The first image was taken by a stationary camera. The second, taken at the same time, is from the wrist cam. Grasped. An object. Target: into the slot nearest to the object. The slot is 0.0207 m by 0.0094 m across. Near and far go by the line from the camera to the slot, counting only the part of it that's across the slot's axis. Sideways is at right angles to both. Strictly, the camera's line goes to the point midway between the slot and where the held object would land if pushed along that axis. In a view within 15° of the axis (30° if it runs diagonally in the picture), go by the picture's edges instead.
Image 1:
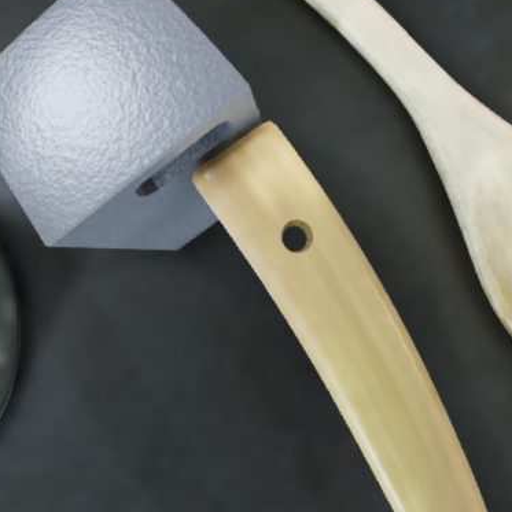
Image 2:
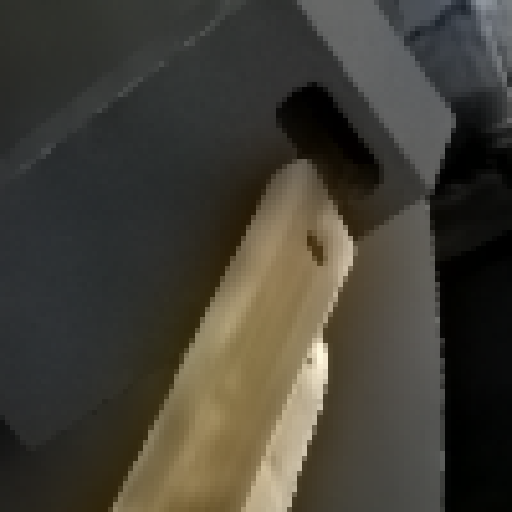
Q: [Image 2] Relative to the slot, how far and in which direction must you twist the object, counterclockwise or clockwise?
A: Twist it 9° counterclockwise.
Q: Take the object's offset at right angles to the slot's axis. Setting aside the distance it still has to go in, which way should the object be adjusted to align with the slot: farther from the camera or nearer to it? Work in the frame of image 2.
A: Nearer
